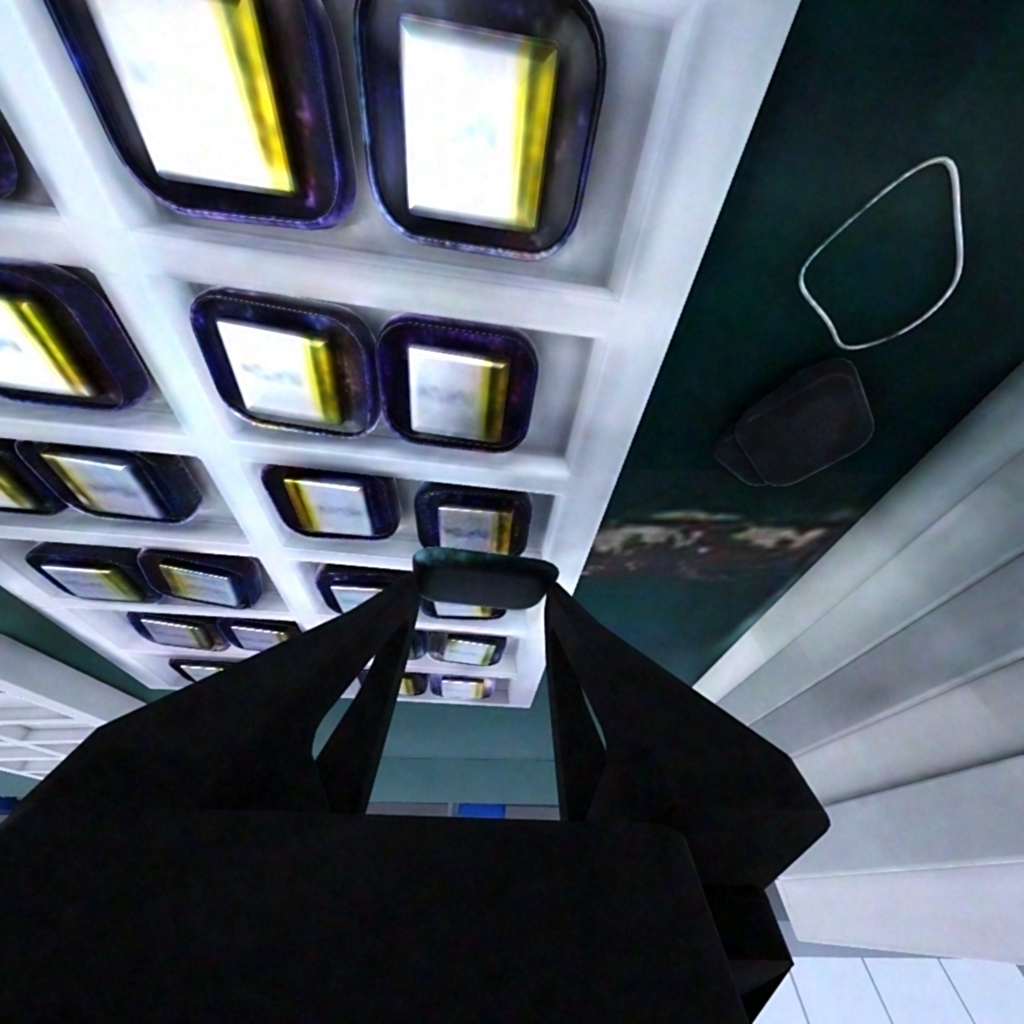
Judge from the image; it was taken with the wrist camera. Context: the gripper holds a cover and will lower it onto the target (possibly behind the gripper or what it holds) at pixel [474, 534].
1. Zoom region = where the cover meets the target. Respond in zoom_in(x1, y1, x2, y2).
zoom_in(350, 460, 610, 720)
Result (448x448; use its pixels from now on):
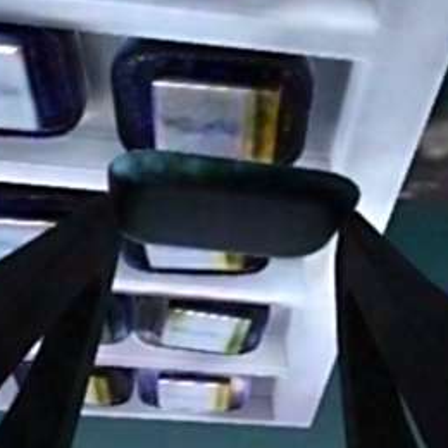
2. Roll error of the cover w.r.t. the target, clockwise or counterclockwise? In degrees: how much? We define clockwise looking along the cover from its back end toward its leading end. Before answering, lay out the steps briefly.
Across its leading end, its midline runs from (108, 191) to (344, 218)
Matched to the target, that would run from (109, 198) to (347, 212)
So it's rolled about 8° clockwise
Answer: Clockwise, 8 degrees
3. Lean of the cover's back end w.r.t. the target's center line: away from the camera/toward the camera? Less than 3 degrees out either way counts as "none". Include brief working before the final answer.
If it were straight, the cover would be seen about 52° from end-on
It's seen about 66° from end-on
Its back end leans 66 - 52 = 14° away from the camera, so its leading end points toward the camera
Answer: Away
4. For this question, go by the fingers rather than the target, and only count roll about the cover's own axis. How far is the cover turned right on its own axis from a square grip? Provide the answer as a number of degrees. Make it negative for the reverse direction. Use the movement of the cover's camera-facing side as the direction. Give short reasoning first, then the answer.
Across its leading end, its midline runs from (108, 191) to (344, 218)
Square in the fingers, that would run from (109, 198) to (347, 211)
So it's rolled about 8° right
Answer: 8
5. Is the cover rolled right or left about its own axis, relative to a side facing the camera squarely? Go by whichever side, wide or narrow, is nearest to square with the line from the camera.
Right
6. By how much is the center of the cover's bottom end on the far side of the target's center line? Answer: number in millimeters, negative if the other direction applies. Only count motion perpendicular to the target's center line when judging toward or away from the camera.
-7.3
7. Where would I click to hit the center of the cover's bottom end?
(229, 205)
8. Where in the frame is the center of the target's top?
(214, 128)
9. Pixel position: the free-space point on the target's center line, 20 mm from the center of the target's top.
(205, 195)
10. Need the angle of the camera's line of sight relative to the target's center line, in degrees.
45 degrees
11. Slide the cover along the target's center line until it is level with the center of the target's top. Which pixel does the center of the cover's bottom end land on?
(238, 108)
